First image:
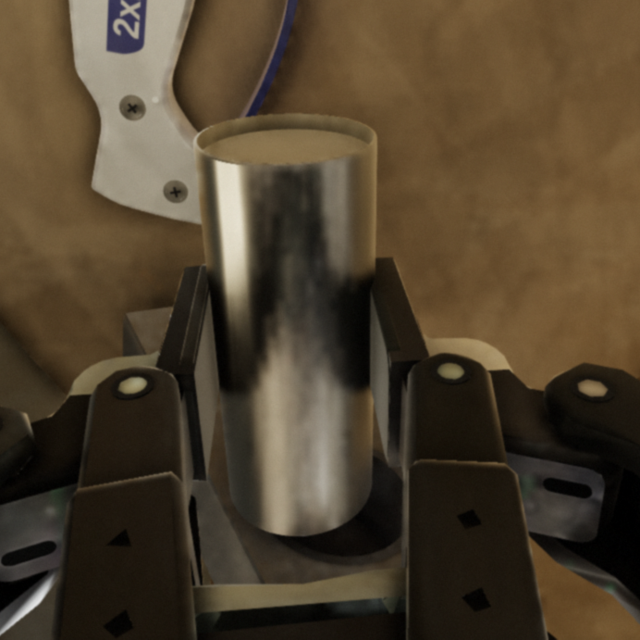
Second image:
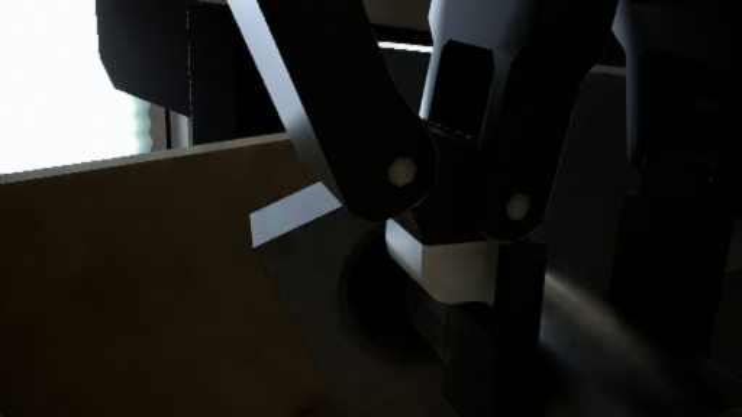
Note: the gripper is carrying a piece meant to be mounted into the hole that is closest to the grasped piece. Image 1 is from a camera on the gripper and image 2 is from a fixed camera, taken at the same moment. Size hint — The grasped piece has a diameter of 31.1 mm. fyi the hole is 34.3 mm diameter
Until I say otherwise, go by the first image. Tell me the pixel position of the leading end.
(301, 481)

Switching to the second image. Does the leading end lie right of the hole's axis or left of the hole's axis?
Right

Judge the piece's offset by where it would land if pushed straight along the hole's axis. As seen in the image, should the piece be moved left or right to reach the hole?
Left

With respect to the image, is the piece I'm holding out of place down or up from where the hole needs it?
up

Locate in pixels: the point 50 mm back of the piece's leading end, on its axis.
(601, 400)

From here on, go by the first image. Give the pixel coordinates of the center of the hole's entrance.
(338, 495)

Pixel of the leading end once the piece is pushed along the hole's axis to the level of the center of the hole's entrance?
(297, 506)

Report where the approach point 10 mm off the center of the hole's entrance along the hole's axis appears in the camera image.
(344, 462)

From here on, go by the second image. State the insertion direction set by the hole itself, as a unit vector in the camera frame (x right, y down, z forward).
[-0.18, -0.29, 0.94]

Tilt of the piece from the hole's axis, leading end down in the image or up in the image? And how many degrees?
Up, 1°

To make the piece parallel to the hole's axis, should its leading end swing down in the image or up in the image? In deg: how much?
Down, 1°

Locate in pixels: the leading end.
(469, 285)

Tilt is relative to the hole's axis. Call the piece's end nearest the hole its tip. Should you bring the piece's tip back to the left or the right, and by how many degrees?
The right, 9°

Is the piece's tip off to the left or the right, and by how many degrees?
The left, 9°

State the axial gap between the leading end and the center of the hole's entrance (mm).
7 mm

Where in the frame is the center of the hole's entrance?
(418, 290)

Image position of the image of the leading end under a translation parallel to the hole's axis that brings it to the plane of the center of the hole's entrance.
(459, 273)

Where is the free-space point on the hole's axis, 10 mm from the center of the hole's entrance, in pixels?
(429, 307)

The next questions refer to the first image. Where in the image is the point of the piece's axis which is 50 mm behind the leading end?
(292, 279)
